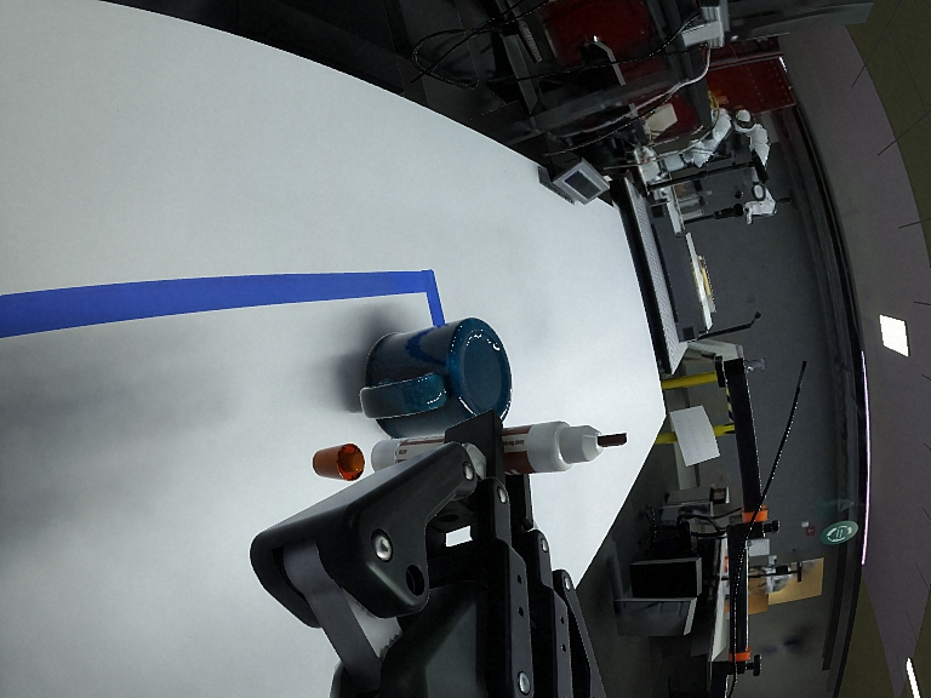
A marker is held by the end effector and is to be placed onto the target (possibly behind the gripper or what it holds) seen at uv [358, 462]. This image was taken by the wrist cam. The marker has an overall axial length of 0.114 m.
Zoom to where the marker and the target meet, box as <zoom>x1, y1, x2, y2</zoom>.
<zoom>300, 390, 430, 520</zoom>
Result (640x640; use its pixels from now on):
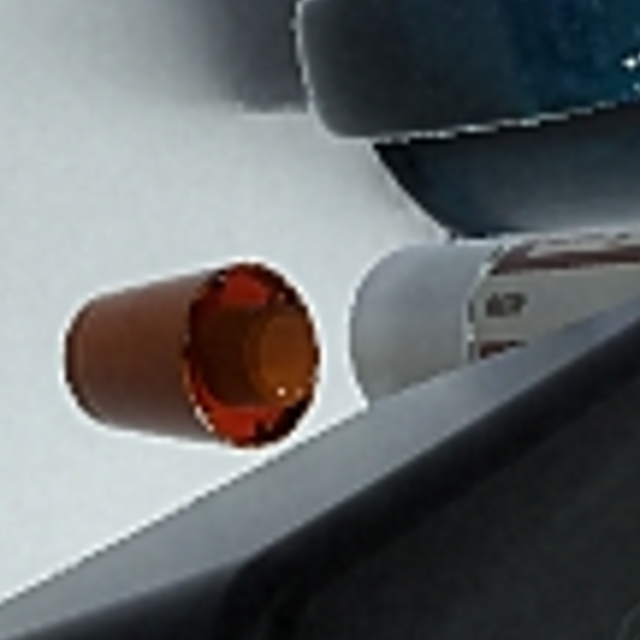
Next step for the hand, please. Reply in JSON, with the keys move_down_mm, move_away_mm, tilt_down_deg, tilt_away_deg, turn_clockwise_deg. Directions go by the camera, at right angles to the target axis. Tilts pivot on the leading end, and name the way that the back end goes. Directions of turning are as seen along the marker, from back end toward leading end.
{"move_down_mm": 0.7, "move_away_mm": 0.4, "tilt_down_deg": 0, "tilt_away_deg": 5, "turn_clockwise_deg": 0}
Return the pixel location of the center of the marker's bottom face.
(420, 341)
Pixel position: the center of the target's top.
(289, 354)
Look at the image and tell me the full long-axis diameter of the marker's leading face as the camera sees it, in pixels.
192 px
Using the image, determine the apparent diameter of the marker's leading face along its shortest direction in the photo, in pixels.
144 px
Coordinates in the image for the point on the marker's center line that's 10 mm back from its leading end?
(492, 337)
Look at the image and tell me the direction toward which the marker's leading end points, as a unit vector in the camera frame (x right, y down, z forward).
[-0.77, 0.20, 0.61]
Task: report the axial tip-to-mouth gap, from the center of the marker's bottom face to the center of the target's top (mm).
19 mm
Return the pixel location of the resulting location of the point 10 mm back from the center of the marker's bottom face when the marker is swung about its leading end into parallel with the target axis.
(499, 336)
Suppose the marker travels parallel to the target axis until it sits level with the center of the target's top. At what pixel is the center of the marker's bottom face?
(286, 347)
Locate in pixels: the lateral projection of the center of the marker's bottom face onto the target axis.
(423, 348)
